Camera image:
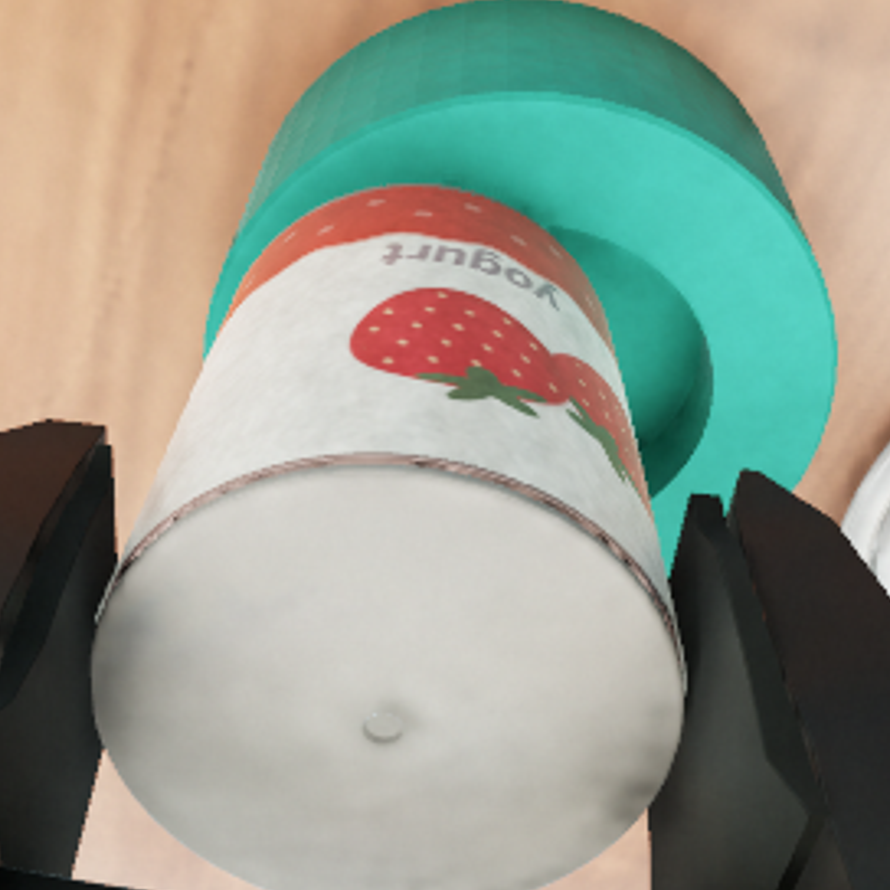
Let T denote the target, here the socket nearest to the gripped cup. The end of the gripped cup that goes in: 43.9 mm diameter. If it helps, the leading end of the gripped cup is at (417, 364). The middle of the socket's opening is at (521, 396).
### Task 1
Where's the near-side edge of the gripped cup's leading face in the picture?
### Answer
(420, 181)
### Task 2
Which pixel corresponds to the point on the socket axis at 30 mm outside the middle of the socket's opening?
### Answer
(522, 567)
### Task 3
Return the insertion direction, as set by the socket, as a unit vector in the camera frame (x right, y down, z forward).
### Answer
[0.09, -0.59, 0.81]
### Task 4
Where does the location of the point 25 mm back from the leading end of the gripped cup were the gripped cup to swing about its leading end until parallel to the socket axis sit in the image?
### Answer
(402, 507)
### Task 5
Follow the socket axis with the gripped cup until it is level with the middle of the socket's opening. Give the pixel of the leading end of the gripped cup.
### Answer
(420, 337)
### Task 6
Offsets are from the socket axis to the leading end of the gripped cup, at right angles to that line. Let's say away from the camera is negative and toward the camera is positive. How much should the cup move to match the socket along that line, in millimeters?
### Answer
-8 mm
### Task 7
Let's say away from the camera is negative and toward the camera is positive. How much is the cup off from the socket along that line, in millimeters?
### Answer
+8 mm
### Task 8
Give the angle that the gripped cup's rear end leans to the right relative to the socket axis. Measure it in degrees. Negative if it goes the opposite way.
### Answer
1
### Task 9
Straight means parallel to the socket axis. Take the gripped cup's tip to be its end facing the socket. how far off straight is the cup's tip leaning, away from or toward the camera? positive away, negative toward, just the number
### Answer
+8°
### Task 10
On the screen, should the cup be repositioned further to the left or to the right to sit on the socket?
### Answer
It should be repositioned further to the right.
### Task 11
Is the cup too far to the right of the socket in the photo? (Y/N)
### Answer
N
